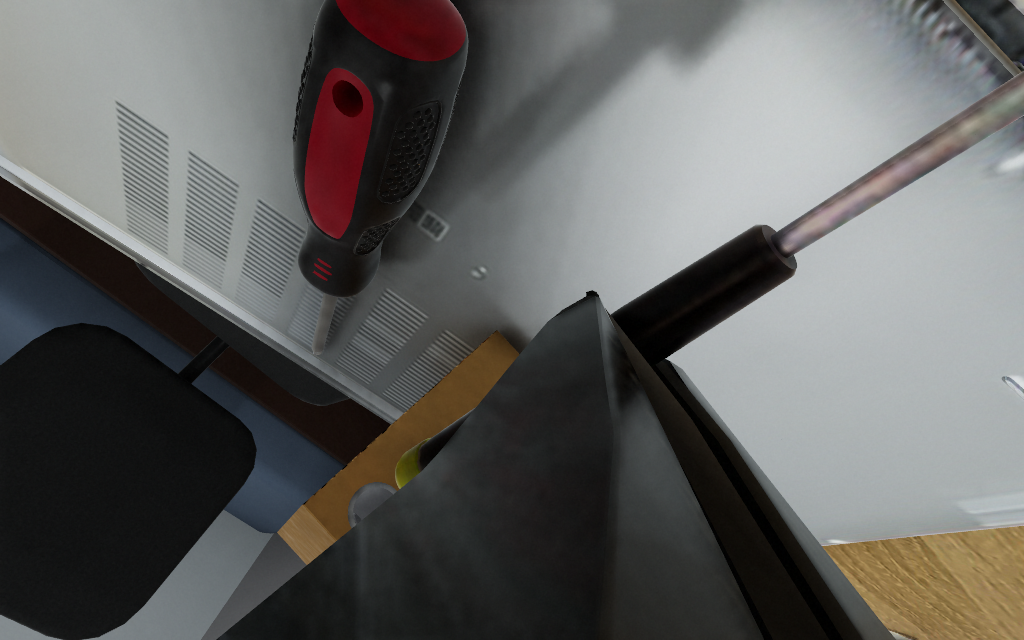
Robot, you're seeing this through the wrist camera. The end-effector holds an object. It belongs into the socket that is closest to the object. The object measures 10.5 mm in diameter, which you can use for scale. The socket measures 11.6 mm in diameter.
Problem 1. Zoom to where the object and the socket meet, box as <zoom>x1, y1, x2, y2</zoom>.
<zoom>340, 420, 490, 570</zoom>
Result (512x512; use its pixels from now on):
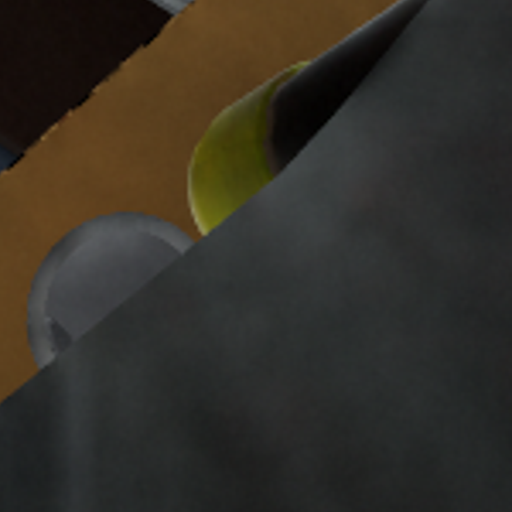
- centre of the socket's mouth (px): (125, 311)
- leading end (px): (251, 193)
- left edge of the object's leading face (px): (179, 181)
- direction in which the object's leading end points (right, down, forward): [-0.58, 0.48, 0.66]
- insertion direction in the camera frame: [-0.47, 0.45, 0.76]
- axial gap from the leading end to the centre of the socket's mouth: 27.2 mm
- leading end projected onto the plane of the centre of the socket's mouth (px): (133, 273)
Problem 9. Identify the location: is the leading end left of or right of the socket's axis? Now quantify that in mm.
right, 0.3 mm
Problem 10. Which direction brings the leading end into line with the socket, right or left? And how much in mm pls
left, 0.3 mm
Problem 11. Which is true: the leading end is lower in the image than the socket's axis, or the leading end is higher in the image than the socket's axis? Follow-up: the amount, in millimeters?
higher, 2.7 mm
